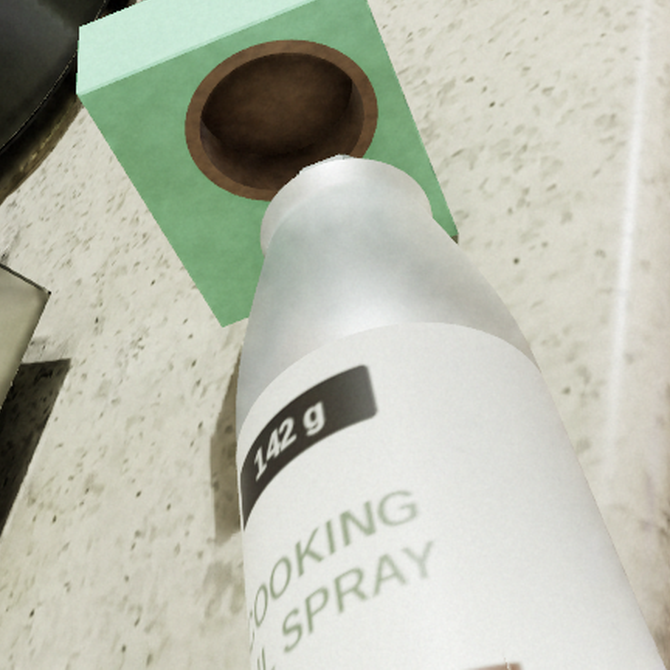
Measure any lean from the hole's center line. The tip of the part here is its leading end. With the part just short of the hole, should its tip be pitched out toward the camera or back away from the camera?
Out toward the camera

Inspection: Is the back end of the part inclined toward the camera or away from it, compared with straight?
The back end is inclined 3° toward the camera.

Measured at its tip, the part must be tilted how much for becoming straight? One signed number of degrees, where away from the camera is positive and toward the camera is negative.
-3°

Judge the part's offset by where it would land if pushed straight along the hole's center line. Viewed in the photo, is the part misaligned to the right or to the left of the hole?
Right

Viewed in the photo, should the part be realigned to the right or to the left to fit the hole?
Left

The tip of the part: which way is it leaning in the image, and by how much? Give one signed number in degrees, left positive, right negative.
-2°
